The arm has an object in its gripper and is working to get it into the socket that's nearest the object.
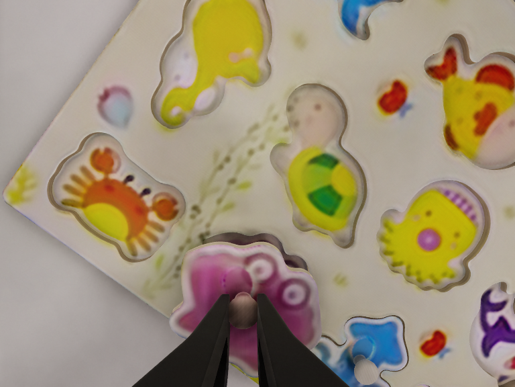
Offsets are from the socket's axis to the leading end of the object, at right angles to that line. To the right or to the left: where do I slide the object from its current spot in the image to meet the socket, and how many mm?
To the right, 3 mm

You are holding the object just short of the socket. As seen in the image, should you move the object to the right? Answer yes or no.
Yes

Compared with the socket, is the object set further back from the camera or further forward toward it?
Further forward

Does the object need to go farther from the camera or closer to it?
Farther from the camera, by 5 mm.
